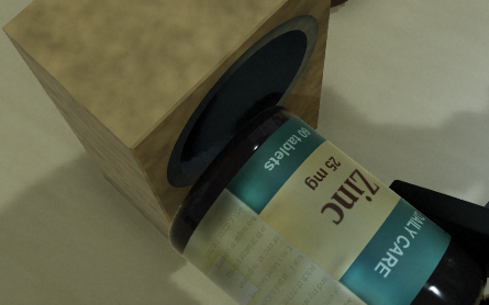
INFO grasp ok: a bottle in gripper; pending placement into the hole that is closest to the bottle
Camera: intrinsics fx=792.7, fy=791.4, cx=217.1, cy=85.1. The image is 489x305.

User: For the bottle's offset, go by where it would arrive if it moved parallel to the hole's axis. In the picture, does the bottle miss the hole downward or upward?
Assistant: It misses downward in the picture.
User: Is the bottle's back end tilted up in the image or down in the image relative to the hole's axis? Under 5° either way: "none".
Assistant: none
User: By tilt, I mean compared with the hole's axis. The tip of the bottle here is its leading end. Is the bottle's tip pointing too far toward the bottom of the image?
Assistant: Yes
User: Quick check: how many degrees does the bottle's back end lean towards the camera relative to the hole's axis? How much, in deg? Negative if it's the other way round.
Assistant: -6
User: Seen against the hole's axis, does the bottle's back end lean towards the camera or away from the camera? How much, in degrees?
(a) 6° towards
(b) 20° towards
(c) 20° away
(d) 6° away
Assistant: d
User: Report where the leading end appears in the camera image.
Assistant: (221, 170)
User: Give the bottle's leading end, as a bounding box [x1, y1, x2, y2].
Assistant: [164, 102, 275, 237]
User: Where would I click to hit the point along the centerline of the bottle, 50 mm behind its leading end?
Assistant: (374, 296)
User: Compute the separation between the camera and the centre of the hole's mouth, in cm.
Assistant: 20.7 cm
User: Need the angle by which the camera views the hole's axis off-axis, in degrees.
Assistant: 73°
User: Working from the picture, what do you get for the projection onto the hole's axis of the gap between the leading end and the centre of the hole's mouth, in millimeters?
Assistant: 5.5 mm
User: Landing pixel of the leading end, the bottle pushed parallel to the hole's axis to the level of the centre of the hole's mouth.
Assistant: (206, 157)
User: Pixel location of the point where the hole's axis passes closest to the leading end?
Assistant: (261, 117)
